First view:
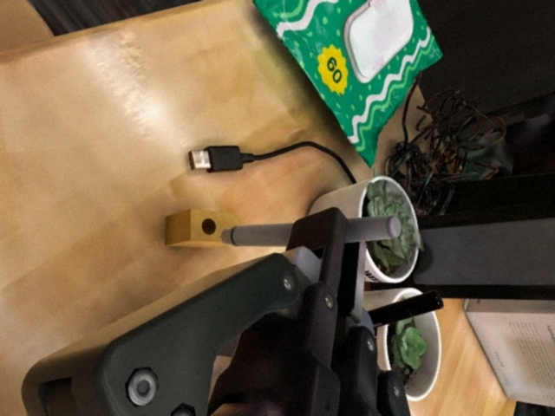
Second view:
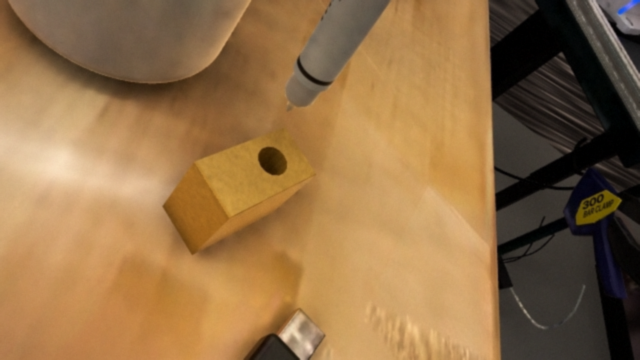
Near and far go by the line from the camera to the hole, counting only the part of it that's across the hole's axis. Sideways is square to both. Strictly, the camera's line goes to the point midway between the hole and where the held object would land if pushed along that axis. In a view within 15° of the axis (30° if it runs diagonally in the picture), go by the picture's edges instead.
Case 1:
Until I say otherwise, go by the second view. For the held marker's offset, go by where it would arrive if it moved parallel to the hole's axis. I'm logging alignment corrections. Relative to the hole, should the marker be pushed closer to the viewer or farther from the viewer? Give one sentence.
It should be pushed closer to the viewer.
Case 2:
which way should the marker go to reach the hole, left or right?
right
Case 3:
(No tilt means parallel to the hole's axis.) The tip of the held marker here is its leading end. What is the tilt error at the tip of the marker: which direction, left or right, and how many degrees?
Right, 5°
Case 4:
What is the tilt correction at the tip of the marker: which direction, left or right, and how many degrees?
Left, 5°
